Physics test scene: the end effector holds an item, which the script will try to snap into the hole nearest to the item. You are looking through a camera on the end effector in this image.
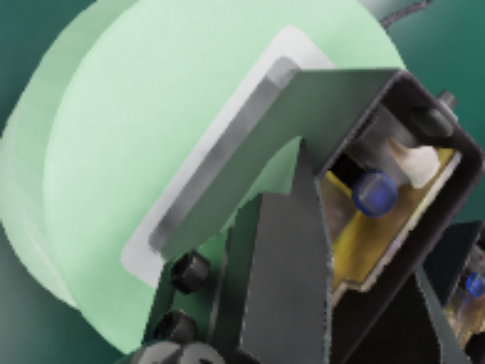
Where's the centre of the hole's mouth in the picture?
(257, 181)
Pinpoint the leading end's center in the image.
(273, 195)
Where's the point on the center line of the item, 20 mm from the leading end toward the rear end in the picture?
(314, 210)
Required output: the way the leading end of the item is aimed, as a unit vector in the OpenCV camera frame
[-0.40, -0.17, 0.90]
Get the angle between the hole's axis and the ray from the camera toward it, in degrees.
31
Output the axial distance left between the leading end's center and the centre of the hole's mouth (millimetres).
9.4
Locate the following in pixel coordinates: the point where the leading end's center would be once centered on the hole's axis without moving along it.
(279, 191)
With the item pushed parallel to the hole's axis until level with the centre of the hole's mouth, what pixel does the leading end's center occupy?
(252, 186)
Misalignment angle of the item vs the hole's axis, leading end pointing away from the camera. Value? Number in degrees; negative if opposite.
9
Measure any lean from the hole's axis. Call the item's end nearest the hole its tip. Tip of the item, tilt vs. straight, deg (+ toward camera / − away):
-9°
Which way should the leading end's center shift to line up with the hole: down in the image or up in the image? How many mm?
1.3 mm up
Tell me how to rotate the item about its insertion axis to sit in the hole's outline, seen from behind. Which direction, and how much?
Counterclockwise, 2 degrees
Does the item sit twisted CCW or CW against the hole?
It sits twisted 2° CW.
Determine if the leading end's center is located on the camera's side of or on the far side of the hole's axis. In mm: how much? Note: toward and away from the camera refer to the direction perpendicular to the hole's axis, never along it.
0.9 mm to the camera's side
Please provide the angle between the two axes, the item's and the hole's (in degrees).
9
